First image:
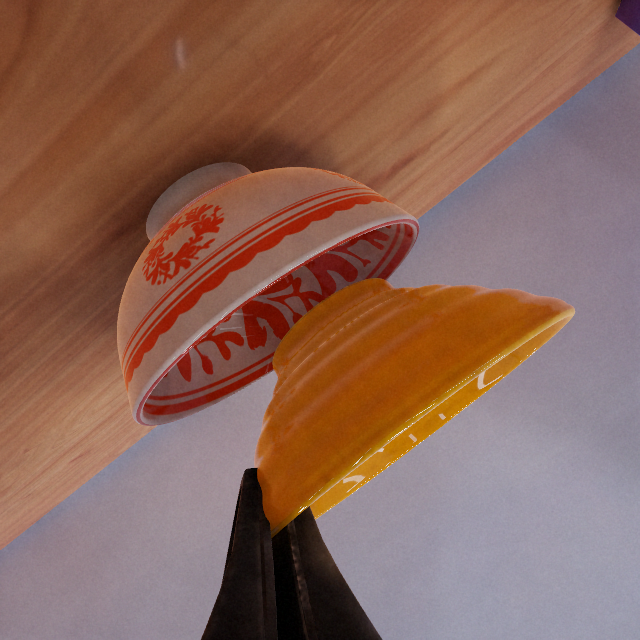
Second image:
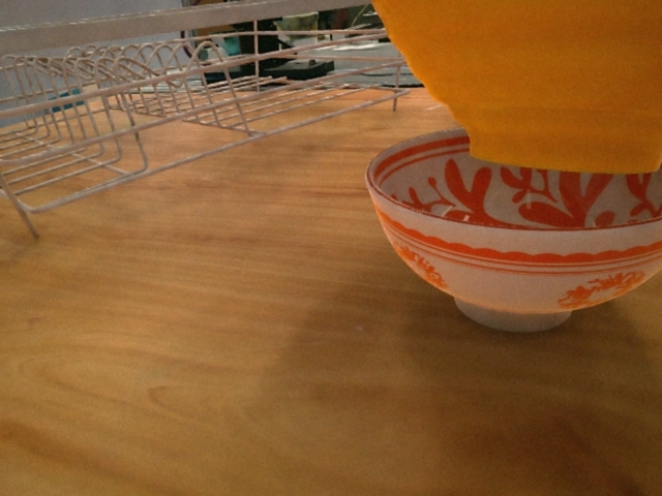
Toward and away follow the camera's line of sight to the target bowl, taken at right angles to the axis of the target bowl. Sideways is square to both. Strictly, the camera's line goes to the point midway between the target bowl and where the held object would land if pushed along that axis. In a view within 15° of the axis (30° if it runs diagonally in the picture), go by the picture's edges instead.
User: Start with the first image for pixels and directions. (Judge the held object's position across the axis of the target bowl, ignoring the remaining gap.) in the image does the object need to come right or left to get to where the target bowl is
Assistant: left
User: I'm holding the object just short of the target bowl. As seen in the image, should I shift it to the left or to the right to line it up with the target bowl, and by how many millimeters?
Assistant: To the left, 13.6 mm
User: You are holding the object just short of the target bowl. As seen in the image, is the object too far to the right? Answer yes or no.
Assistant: Yes
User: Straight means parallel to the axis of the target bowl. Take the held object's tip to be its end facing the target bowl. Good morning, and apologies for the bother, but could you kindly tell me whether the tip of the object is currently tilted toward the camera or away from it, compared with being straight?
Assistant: Away
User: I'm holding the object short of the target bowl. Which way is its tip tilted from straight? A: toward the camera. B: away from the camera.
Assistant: B
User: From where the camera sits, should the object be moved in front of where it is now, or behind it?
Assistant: in front
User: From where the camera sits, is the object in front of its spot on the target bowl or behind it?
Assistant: behind
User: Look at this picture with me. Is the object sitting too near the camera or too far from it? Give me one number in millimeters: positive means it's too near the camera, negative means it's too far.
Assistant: -13.5 mm
